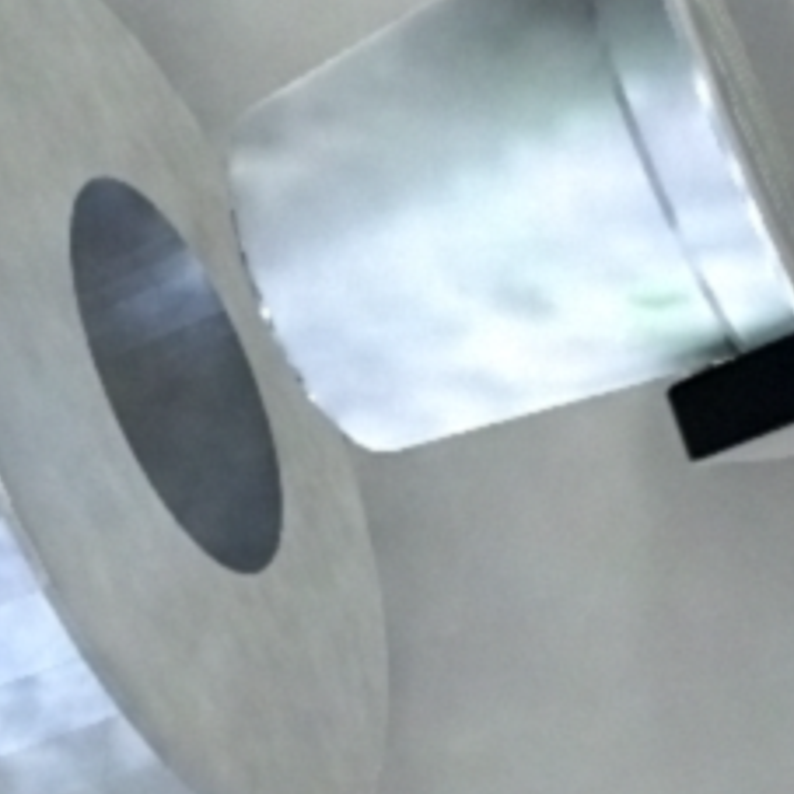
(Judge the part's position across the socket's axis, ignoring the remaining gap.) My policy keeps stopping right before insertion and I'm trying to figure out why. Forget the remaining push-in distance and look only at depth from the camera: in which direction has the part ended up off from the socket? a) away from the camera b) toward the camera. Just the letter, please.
a
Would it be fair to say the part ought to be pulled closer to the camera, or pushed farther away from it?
pulled
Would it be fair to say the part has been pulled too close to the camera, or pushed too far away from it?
pushed
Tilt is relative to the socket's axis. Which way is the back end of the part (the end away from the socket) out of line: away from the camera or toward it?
Toward it
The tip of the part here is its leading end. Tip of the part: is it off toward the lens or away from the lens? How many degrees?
Away from the lens, 4°
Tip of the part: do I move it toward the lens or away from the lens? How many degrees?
Toward the lens, 4°
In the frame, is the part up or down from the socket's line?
It's up from the line in the frame.
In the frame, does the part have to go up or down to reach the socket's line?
It has to go down in the frame.
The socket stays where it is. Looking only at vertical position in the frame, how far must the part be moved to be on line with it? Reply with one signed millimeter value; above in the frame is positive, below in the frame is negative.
-3.1 mm
